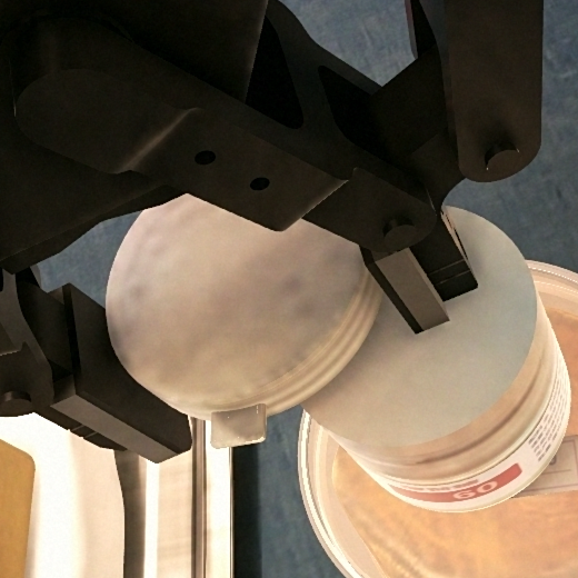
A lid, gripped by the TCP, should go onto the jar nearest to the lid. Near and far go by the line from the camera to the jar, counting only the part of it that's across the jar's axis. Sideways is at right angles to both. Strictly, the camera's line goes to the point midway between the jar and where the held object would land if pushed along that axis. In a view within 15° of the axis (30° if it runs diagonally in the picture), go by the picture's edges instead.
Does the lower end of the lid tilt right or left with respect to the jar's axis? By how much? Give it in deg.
Right, 1°

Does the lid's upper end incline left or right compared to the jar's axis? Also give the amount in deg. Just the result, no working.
Left, 1°

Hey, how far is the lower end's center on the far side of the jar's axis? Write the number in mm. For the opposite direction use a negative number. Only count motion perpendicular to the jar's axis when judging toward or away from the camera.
21.7

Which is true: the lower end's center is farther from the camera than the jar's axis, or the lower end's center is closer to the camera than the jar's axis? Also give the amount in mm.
Farther, 21.7 mm

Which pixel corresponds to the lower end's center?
x=254, y=291

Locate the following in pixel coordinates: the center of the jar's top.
x=403, y=318

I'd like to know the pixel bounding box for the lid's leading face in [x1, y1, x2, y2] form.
[132, 175, 385, 423]

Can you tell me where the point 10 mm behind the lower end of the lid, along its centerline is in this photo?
x=230, y=266

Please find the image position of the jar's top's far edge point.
x=334, y=234

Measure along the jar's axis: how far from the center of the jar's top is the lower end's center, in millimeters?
4.4 mm

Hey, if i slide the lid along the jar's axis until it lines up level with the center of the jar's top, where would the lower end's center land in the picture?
x=264, y=302

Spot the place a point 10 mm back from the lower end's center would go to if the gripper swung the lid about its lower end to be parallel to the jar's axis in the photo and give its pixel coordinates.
x=232, y=266

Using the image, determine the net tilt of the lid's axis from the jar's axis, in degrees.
2°
